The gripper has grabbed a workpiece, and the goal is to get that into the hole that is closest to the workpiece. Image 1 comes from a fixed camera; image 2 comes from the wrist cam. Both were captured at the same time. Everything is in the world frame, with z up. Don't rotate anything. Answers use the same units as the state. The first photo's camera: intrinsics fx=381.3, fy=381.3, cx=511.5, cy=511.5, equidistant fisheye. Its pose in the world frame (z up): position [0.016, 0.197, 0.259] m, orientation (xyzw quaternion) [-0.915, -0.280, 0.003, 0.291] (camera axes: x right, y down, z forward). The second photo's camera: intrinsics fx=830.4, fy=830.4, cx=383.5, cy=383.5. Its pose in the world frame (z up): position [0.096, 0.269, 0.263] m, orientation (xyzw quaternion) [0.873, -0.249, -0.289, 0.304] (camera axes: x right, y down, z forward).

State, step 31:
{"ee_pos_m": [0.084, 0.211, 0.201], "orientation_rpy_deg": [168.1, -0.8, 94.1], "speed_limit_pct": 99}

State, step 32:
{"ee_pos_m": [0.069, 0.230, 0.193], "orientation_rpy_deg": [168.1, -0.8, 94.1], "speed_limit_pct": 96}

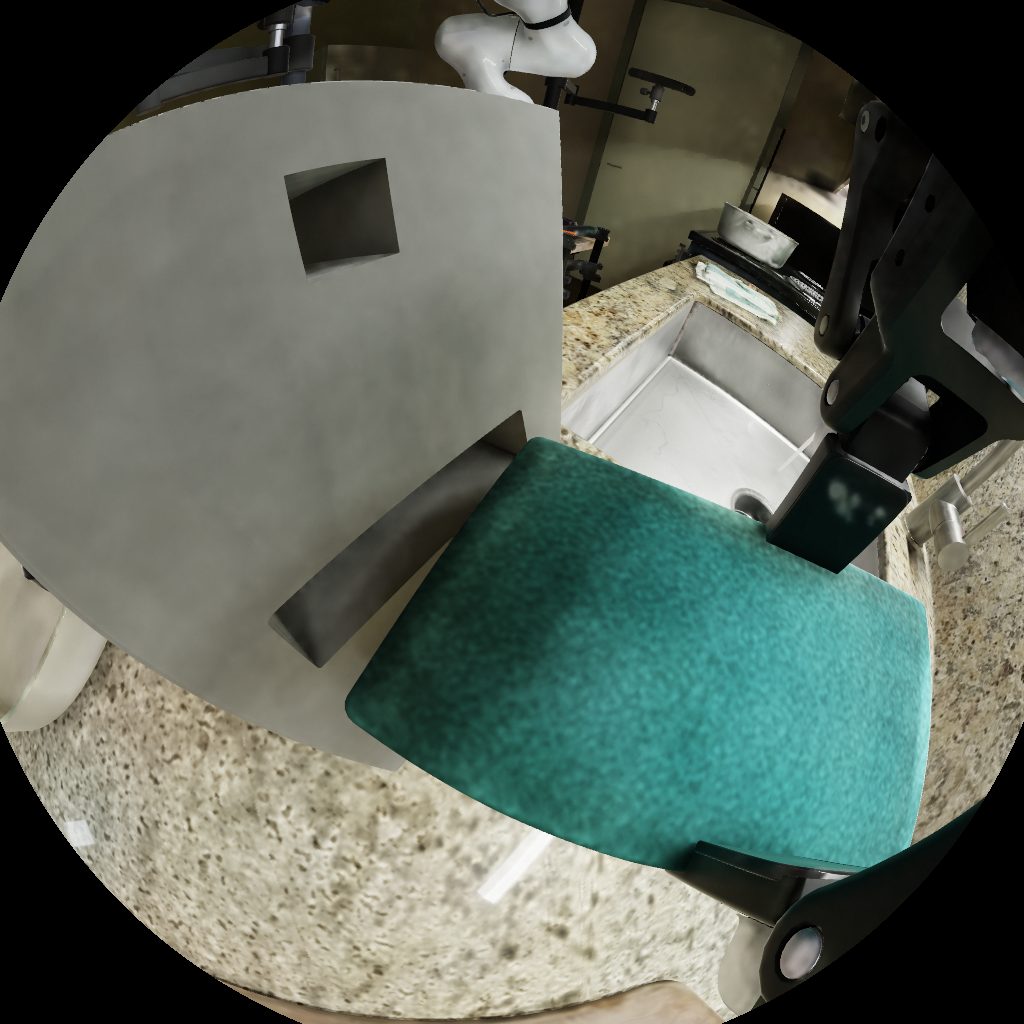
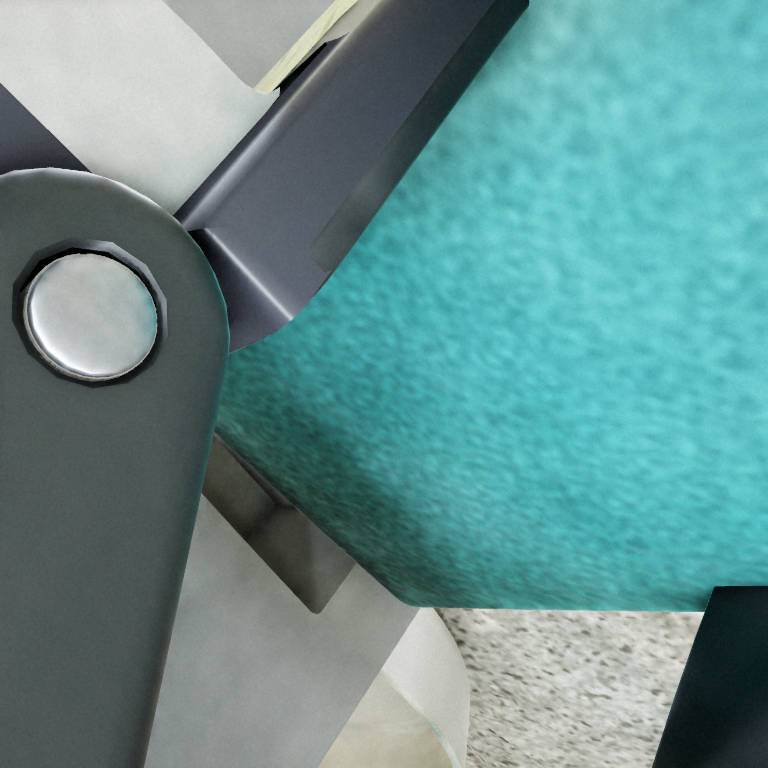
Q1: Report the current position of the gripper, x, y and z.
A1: [0.069, 0.230, 0.193]

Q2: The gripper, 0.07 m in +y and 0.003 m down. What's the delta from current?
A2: [0.000, 0.070, -0.003]

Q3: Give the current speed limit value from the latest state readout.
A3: 96%

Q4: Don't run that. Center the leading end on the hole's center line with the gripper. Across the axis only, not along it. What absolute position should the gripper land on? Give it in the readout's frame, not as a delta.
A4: [0.068, 0.233, 0.197]
